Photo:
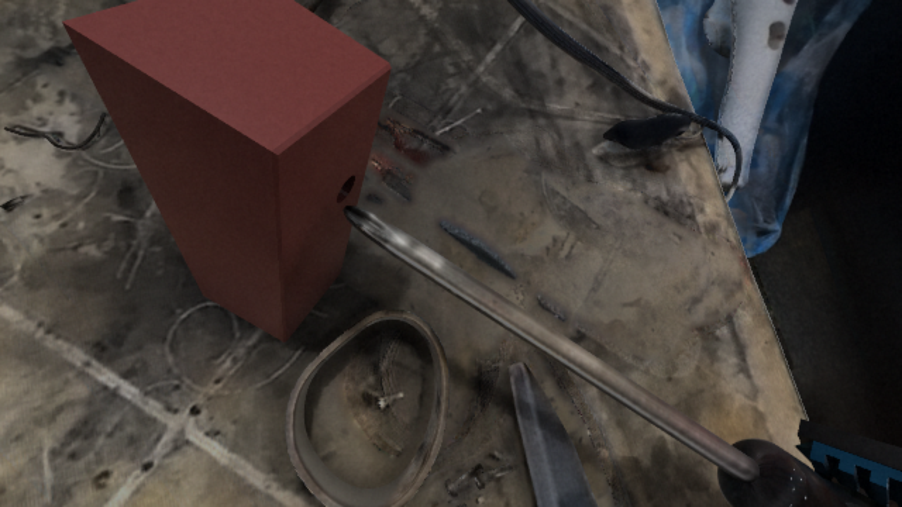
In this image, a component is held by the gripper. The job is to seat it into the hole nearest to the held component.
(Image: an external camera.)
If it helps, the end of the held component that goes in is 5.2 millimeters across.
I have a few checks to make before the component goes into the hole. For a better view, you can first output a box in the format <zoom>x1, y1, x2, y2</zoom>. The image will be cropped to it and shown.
<zoom>260, 120, 490, 350</zoom>
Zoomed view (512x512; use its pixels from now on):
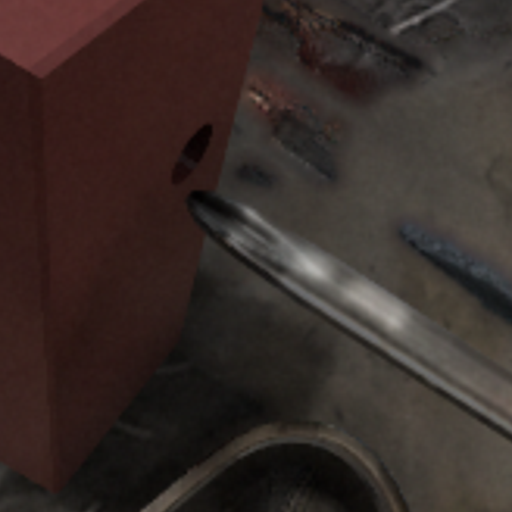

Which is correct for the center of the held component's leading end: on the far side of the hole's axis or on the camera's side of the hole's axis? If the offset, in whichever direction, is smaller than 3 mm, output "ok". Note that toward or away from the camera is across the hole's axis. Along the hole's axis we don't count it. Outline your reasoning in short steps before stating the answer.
Leading end at [187, 196], hole at [192, 154]
Gap along the axis ≈ 4.2 mm
Pushed straight in, it lands at [145, 170]
Its miss has a component of 30.9 px towards the camera
Scale that way ≈ 3.29 px/mm
Offset = 30.9 / 3.29 = 9.4 mm
Final answer: camera's side

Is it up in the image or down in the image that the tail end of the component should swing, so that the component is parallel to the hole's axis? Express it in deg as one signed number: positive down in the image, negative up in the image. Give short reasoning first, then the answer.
Leading end at [187, 196]
30 mm back along its center line: [473, 383]
If it were straight, that would be at [477, 375]
The difference has a component of 9.1 px down in the image
At about 11.21 px/mm, that's 9.1 / 11.21 = 0.8 mm
Its tail end leans asin(0.8 / 30) = 2° that way, so its leading end points up in the image
Final answer: -2
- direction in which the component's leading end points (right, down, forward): [-0.83, -0.55, -0.05]
